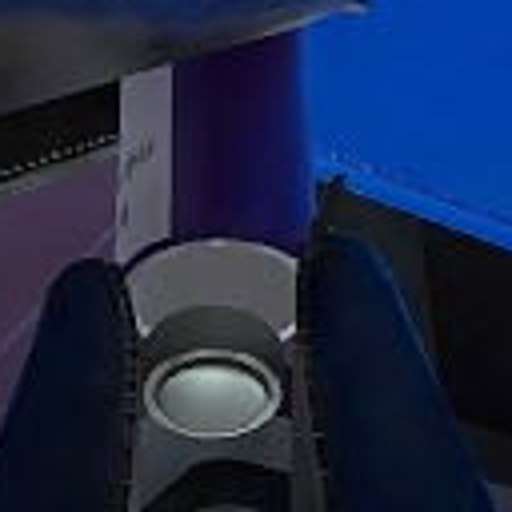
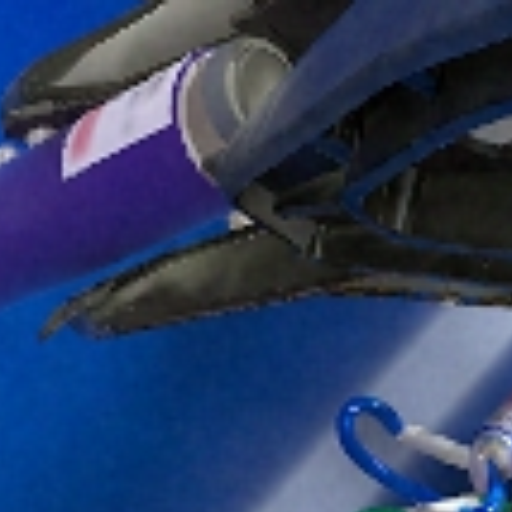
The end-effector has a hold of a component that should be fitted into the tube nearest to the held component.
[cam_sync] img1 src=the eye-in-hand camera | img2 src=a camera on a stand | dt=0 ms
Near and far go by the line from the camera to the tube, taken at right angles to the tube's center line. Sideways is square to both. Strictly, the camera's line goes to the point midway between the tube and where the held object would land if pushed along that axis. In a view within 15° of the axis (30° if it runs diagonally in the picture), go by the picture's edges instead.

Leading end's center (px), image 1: [211, 349]
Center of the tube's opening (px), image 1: [219, 297]
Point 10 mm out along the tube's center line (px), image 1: [220, 462]
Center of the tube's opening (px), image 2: [236, 125]
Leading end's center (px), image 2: [239, 100]
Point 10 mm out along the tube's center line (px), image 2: [312, 85]
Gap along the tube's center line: 2.4 mm
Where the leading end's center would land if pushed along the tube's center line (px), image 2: [222, 110]
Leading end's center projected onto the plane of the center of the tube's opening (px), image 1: [211, 312]
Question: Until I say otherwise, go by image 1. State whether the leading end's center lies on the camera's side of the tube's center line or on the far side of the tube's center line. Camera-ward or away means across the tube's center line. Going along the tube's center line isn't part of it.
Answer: Far side
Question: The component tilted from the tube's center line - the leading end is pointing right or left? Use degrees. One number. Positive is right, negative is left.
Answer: -1
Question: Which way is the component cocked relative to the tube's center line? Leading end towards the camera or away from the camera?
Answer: Away
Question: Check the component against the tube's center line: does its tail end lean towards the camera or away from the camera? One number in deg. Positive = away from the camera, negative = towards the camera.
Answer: -6
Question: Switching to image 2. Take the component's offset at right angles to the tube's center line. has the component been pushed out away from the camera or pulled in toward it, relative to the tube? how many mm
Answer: pulled in toward the camera, 0.7 mm
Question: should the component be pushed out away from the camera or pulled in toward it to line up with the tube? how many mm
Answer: pushed out away from the camera, 0.7 mm
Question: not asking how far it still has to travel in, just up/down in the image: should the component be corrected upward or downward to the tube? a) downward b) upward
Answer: a
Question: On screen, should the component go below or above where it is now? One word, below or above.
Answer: below
